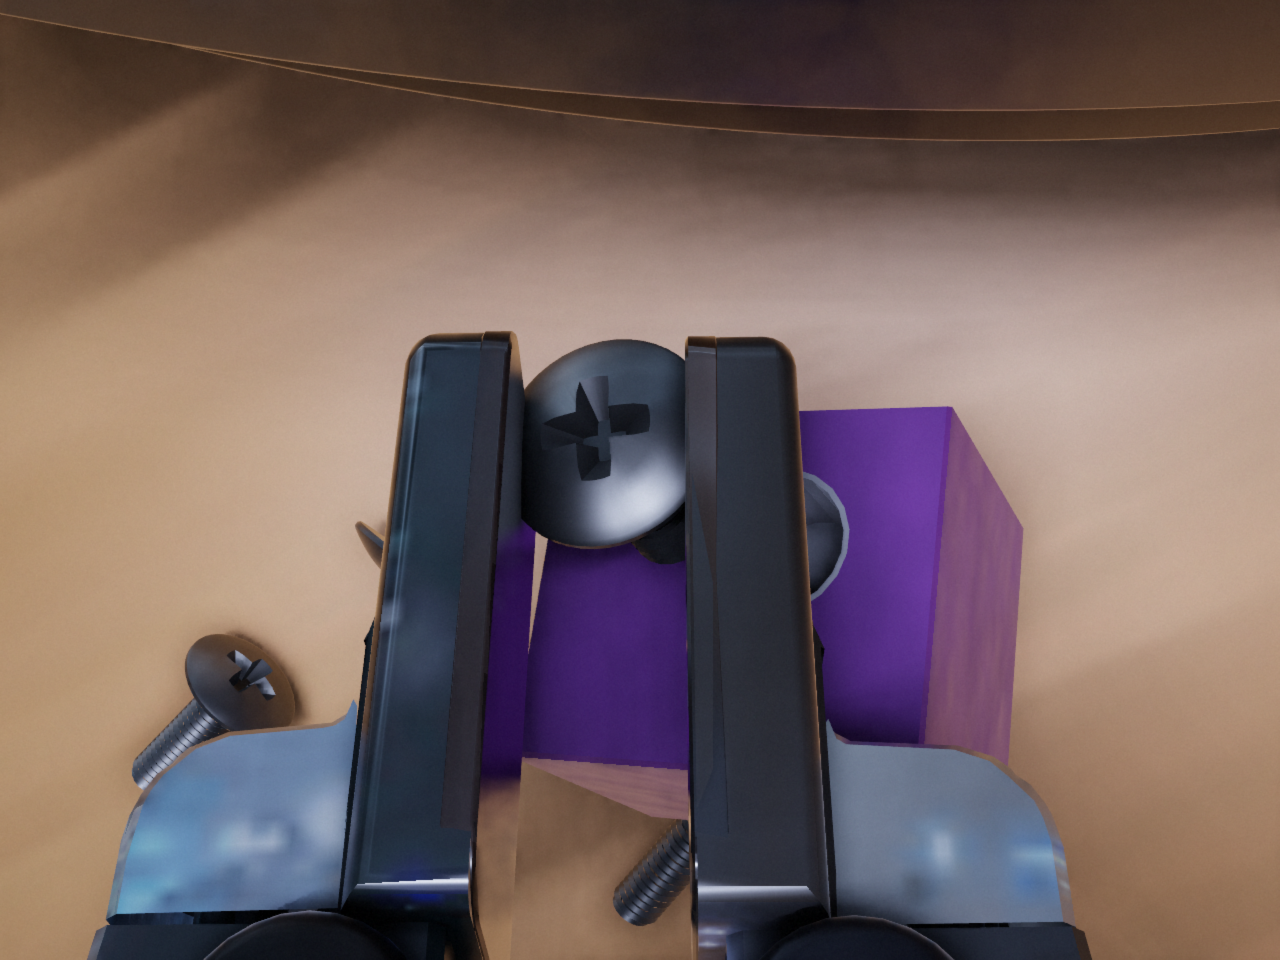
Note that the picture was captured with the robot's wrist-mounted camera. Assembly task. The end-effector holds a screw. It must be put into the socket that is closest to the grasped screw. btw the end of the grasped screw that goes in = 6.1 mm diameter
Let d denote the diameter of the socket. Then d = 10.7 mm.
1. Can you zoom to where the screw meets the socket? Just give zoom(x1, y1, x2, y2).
zoom(510, 350, 960, 800)
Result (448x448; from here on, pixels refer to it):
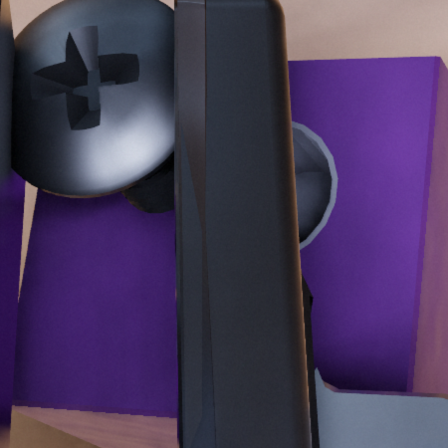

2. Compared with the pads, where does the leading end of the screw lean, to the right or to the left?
Right

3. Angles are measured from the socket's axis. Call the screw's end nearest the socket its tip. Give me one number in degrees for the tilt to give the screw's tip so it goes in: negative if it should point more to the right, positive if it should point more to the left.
-6°

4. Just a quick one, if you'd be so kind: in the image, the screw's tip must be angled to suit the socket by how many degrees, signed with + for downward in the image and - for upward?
-2°

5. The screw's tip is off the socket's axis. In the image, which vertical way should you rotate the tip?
Up
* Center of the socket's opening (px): (263, 189)
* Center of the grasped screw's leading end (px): (165, 180)
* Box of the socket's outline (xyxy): [196, 123, 332, 258]
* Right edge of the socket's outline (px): (332, 179)
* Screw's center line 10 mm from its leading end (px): (123, 127)
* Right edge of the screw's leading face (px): (204, 176)
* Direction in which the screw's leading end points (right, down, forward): [0.31, 0.40, 0.86]
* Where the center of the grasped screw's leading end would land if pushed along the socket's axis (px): (184, 197)
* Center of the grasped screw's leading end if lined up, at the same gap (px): (245, 172)
